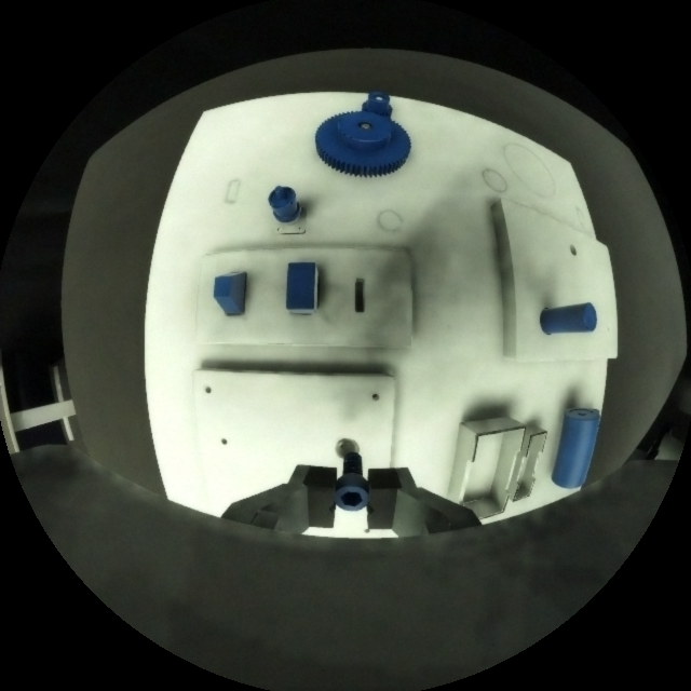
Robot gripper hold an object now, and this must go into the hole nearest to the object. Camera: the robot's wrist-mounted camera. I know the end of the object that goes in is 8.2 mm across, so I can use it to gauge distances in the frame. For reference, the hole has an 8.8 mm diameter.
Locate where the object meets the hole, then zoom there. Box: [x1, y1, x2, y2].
[300, 400, 410, 510]
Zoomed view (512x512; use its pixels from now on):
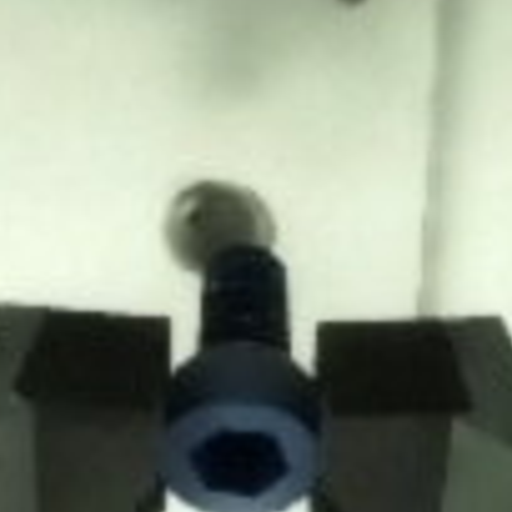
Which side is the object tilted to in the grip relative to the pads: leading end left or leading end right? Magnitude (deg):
Right, 0.7°
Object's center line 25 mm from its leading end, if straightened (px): (264, 421)
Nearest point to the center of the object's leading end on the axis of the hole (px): (227, 315)
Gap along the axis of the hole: 19.1 mm
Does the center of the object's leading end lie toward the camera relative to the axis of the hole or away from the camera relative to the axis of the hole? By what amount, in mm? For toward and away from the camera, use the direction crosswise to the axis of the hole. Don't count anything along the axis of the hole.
Toward, 4.1 mm
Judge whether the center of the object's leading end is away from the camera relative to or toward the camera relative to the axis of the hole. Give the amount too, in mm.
Toward, 4.1 mm
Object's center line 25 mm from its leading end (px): (237, 438)
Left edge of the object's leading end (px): (202, 280)
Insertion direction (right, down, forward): [-0.03, -0.01, 1.00]
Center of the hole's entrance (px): (220, 234)
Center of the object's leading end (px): (245, 277)
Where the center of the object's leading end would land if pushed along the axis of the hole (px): (235, 200)
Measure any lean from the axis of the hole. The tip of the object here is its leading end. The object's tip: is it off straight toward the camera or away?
Toward, by 3.4°.
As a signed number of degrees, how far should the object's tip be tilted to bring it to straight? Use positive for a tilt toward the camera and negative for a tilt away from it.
-3.4°
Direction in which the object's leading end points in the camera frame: [0.05, -0.08, 1.00]
